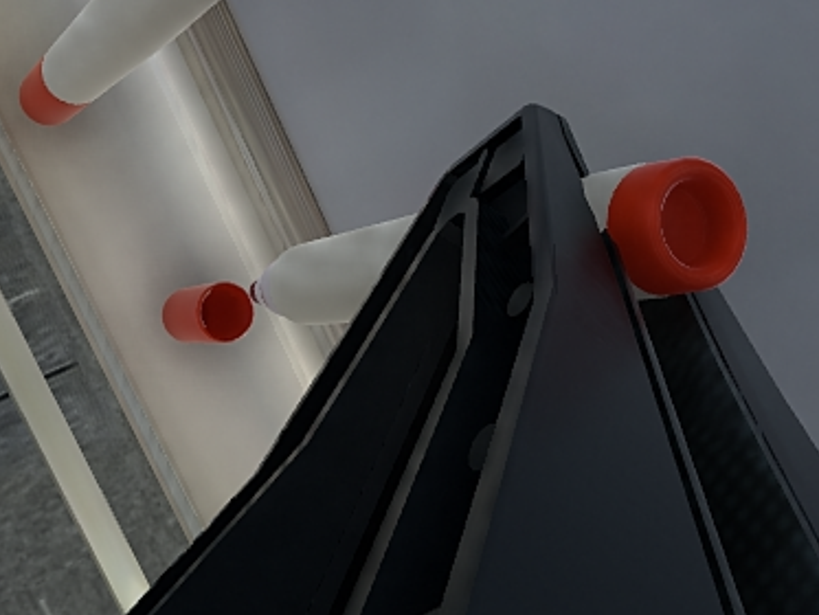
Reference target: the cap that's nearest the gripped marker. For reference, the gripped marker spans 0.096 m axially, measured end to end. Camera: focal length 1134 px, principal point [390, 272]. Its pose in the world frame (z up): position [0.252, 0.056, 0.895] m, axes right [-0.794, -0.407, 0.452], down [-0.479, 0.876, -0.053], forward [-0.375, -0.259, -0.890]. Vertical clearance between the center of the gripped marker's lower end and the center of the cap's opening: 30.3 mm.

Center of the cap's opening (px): [225, 312]
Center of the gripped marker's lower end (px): [254, 292]
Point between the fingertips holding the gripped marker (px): [551, 189]
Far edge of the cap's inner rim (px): [250, 309]
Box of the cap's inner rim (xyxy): [201, 286, 250, 337]
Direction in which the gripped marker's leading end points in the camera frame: [-0.45, 0.07, 0.89]
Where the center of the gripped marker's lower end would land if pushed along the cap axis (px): [193, 299]
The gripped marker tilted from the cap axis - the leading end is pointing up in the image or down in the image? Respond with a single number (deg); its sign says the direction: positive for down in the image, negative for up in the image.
1.0
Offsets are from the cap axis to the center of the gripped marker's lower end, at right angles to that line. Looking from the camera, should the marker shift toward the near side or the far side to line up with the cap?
Far side
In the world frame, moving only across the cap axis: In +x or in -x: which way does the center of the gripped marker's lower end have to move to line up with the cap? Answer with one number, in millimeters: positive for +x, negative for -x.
-6.1
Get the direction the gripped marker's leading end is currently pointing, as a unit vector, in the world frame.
[-0.01, 0.01, -1.00]
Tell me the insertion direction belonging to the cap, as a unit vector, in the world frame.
[0.00, 0.00, -1.00]
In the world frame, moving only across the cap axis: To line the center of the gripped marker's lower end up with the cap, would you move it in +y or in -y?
-y
